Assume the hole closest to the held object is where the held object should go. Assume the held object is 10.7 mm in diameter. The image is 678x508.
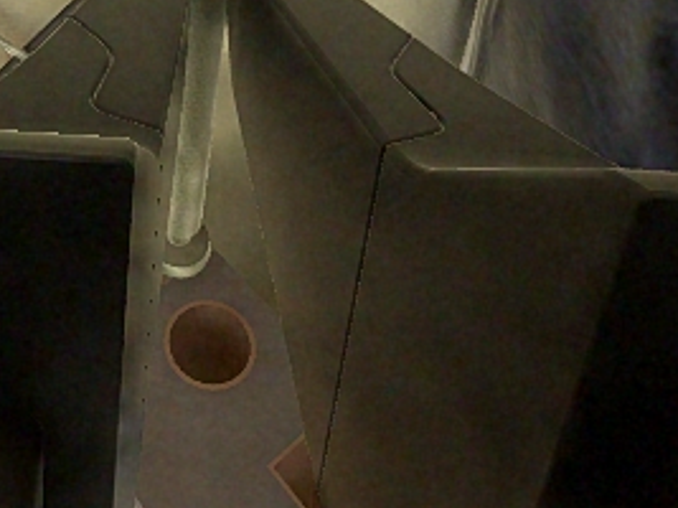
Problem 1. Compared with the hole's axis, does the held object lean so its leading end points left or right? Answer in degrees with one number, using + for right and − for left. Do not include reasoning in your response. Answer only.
-5

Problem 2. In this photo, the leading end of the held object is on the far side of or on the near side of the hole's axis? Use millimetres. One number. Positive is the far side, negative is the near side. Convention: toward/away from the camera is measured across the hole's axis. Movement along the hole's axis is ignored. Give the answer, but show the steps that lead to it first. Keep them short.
Leading end at (176, 252), hole at (209, 342)
Gap along the axis ≈ 21.7 mm
Pushed straight in, it lands at (177, 347)
Its miss has a component of 6.7 px to the near side
Scale that way ≈ 5.59 px/mm
Offset = 6.7 / 5.59 = 1.2 mm
Final answer: -1.2

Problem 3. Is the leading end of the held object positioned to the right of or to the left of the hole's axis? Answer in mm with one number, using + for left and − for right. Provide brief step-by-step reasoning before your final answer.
Leading end at (176, 252), hole at (209, 342)
Gap along the axis ≈ 21.7 mm
Pushed straight in, it lands at (177, 347)
Its miss has a component of 31.9 px left
Scale that way ≈ 5.74 px/mm
Offset = 31.9 / 5.74 = 5.6 mm
Final answer: 5.6

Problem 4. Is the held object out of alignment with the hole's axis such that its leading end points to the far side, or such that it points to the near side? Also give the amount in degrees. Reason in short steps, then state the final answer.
If it were straight, the held object would be seen about 41° from end-on
It's seen about 34° from end-on
Its back end leans 41 - 34 = 7° to the near side, so its leading end points to the far side
Final answer: far side, 7°

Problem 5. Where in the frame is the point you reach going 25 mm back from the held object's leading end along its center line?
(188, 147)

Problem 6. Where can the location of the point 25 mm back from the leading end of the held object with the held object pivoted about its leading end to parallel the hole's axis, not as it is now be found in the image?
(175, 130)
